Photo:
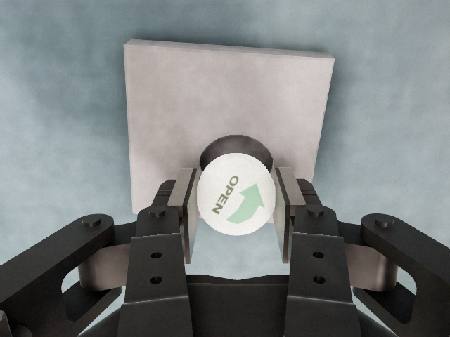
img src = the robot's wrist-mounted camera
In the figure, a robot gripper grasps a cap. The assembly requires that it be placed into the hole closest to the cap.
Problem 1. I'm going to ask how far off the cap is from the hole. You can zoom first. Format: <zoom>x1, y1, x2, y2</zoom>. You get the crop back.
<zoom>190, 100, 360, 270</zoom>
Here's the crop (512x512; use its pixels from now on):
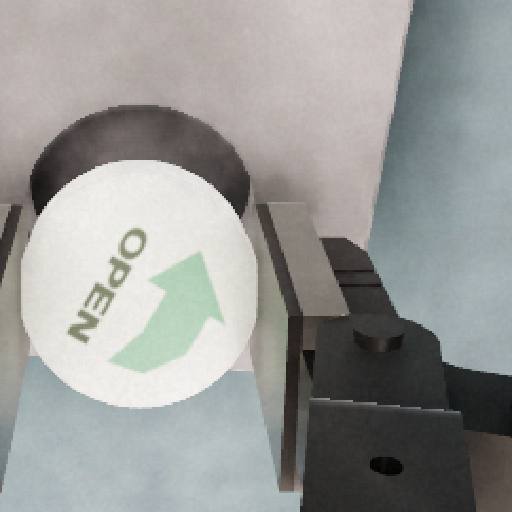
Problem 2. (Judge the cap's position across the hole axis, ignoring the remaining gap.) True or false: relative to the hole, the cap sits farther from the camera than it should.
True
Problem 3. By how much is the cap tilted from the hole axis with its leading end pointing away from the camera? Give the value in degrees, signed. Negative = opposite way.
19
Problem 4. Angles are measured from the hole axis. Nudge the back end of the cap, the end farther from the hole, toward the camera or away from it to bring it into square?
Away from it
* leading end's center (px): (138, 272)
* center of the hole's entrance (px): (139, 211)
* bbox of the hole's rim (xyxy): [25, 105, 254, 307]
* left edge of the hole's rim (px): (24, 209)
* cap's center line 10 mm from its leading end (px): (138, 286)
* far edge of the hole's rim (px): (137, 308)
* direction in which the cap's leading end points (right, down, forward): [0.02, -0.14, 0.99]
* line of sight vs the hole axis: 27°
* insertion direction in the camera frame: [0.03, -0.45, 0.89]
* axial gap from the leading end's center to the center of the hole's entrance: 7.0 mm
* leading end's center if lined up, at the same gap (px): (138, 233)
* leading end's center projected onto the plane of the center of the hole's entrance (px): (138, 248)
